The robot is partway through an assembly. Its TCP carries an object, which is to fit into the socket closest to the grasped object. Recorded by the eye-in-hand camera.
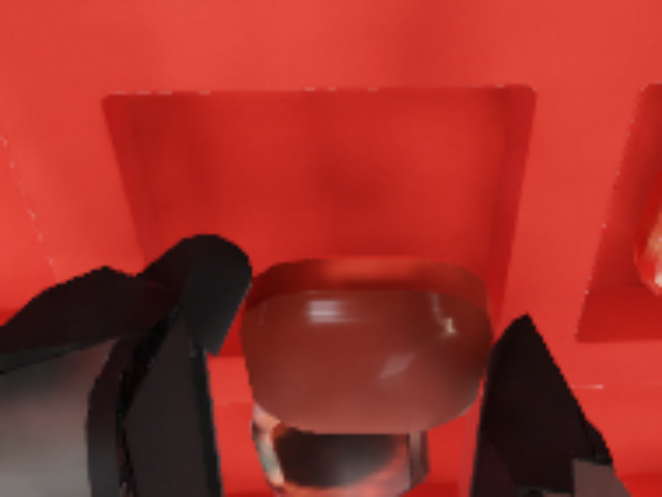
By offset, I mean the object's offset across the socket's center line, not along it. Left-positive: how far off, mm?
-3.9 mm
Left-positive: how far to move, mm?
3.9 mm
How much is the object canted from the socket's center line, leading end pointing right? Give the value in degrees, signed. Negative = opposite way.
4.5
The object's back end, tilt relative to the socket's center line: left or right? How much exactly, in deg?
left, 4.5°
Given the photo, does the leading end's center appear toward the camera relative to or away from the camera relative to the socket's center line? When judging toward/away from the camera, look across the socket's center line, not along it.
away
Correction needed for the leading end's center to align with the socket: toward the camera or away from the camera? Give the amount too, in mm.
toward, 9.1 mm
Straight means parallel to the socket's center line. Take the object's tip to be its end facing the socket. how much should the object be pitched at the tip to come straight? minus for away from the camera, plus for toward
-8.4°
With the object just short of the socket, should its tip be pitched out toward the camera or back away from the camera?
Back away from the camera
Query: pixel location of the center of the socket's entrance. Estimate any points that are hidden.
(329, 242)
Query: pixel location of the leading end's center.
(365, 323)
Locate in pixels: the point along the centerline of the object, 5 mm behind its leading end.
(365, 355)
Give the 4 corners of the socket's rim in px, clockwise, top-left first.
(99, 96), (545, 77), (495, 347), (168, 366)
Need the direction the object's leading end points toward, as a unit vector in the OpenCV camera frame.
[0.00, -0.86, 0.51]
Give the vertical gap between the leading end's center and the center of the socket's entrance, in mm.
7.6 mm
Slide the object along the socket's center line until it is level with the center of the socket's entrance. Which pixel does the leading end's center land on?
(361, 283)
